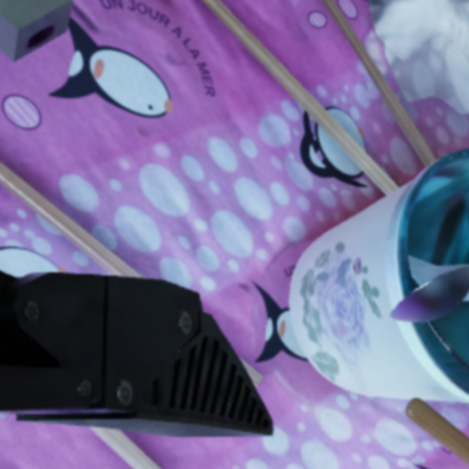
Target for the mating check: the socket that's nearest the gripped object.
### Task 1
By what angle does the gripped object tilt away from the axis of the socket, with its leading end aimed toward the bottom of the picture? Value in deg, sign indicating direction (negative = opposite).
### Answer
+5

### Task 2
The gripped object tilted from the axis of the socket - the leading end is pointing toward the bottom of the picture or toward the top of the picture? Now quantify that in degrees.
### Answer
5° down

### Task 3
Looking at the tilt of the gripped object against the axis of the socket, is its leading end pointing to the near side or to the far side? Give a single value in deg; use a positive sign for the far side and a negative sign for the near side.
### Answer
-6

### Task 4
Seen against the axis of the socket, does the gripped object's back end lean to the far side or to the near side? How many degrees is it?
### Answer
6° to the far side

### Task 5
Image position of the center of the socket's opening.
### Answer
(40, 36)

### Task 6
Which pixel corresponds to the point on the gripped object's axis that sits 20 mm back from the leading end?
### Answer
(441, 429)

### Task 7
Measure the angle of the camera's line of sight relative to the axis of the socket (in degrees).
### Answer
71

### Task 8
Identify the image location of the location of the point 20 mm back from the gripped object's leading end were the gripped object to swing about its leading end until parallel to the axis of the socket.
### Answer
(439, 433)

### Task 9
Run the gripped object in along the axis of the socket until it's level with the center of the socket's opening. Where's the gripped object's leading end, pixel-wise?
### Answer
(38, 35)
